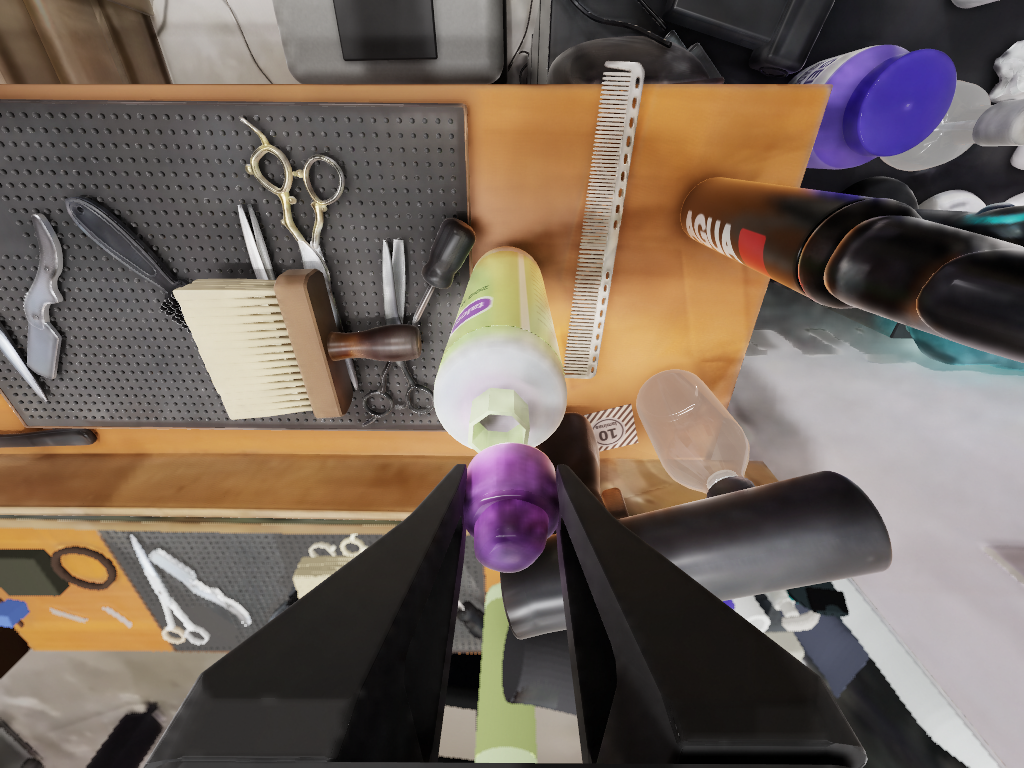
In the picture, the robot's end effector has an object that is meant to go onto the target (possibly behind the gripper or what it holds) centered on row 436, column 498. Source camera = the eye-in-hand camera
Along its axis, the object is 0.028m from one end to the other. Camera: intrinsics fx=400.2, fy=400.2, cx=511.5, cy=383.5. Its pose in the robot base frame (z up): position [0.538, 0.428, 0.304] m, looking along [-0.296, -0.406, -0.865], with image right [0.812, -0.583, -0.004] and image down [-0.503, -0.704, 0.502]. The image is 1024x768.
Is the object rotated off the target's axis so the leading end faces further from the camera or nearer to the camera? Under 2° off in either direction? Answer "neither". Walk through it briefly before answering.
Leading end at x=510, y=474
20 mm back along its center line: x=511, y=528
If it were straight, that would be at x=510, y=525
The difference has a component of 3.0 px further from the camera
At about 2.55 px/mm, that's 3.0 / 2.55 = 1.2 mm
Its back end leans asin(1.2 / 20) = 3° that way, so its leading end points nearer to the camera
=> Nearer
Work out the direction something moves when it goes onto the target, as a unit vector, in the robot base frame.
[0.00, 0.00, -1.00]
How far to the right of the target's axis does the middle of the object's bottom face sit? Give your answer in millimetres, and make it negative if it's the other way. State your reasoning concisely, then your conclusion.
Leading end at x=510, y=474, target at x=498, y=436
Gap along the axis ≈ 16.7 mm
Pushed straight on, it lands at x=511, y=440
Its miss has a component of 12.9 px to the right
Scale that way ≈ 2.89 px/mm
Offset = 12.9 / 2.89 = 4.5 mm
=> 4.5
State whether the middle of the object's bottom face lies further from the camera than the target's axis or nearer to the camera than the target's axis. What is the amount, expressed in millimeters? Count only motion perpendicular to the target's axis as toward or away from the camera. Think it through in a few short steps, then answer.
Leading end at x=510, y=474, target at x=498, y=436
Gap along the axis ≈ 16.7 mm
Pushed straight on, it lands at x=511, y=440
Its miss has a component of 3.5 px further from the camera
Scale that way ≈ 2.3 px/mm
Offset = 3.5 / 2.3 = 1.5 mm
=> 1.5 mm further
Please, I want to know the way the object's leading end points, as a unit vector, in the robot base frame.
[0.02, 0.06, -1.00]
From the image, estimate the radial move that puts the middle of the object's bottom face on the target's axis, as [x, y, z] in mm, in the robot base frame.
[-2.6, 3.9, 0.0]
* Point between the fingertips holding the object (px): x=511, y=480
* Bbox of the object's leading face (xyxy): [466, 440, 554, 503]
